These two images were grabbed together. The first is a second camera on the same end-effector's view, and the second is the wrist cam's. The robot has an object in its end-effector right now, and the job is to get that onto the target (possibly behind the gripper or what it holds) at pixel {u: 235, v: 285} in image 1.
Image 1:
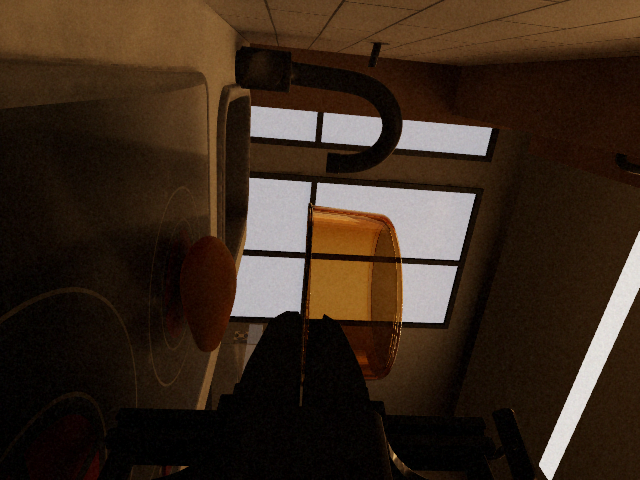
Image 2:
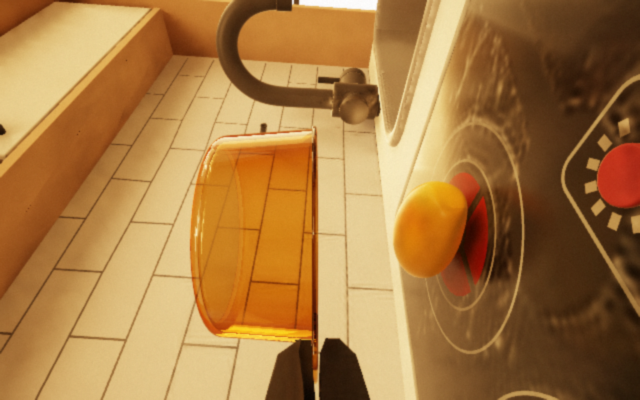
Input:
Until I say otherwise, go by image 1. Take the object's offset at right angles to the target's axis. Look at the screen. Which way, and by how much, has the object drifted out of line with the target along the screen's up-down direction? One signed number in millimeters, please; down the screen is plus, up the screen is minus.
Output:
+2 mm
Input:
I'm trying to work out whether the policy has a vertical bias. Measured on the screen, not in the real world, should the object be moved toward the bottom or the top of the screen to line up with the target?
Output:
Top
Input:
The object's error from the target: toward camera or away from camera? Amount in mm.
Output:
Toward camera, 3 mm.
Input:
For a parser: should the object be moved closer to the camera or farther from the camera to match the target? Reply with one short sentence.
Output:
It should be moved farther from the camera.
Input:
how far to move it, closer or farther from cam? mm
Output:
farther, 3 mm
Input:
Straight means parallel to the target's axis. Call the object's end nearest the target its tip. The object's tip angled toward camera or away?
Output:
away
